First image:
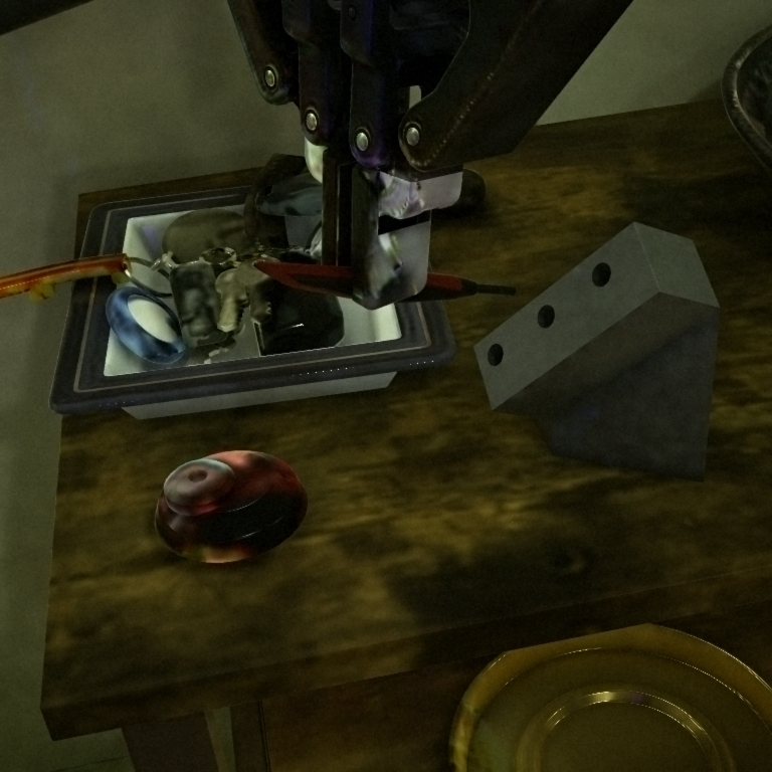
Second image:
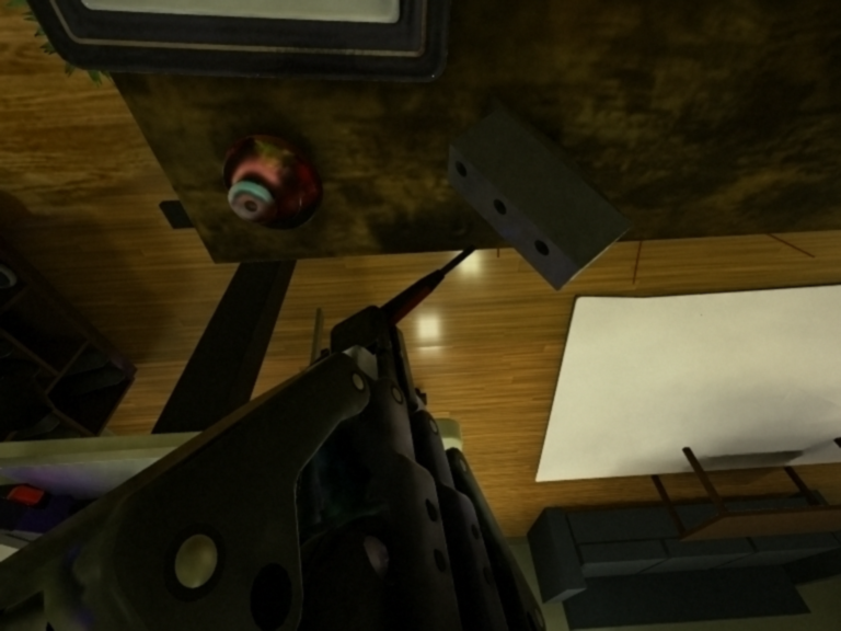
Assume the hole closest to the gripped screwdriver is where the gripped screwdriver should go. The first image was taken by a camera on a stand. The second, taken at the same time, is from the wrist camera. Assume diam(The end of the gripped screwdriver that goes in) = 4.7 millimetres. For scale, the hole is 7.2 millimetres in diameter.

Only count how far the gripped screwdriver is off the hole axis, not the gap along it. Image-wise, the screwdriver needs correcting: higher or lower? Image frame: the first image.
Lower

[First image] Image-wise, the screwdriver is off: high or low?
High

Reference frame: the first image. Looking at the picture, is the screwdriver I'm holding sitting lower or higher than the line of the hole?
higher

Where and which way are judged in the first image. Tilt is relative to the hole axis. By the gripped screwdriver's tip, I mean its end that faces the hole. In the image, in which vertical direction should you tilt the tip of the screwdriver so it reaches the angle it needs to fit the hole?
Down

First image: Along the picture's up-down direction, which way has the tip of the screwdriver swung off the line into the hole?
Upward

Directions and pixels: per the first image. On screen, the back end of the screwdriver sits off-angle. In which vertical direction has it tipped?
Down

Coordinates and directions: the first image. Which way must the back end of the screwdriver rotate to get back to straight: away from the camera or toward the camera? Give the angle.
Away from the camera, 4°

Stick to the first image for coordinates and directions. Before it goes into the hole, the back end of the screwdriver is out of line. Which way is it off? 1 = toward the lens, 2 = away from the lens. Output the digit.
1

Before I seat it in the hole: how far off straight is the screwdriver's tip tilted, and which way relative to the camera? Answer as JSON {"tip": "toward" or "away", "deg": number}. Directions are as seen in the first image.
{"tip": "away", "deg": 4}

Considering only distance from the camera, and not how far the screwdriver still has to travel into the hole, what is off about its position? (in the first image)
It is too close to the camera
